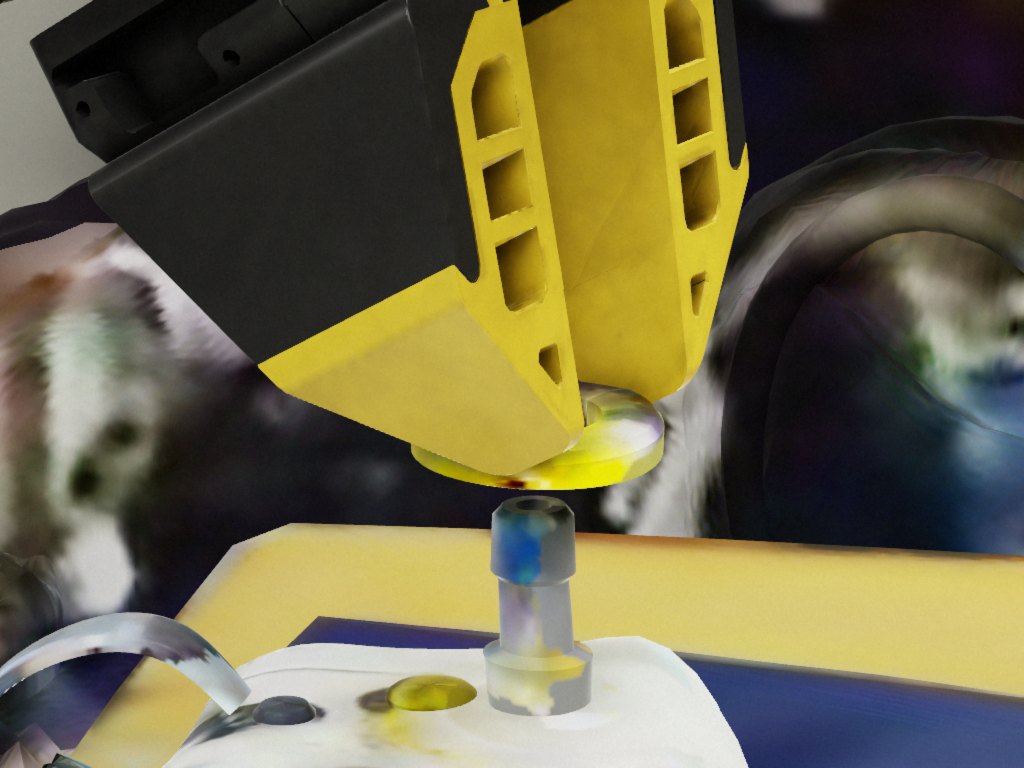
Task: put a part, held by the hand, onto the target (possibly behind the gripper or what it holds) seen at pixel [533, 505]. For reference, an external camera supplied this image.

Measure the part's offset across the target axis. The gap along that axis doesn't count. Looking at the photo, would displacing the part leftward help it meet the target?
Yes

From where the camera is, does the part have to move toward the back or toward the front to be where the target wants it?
back

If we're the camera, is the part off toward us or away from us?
toward us
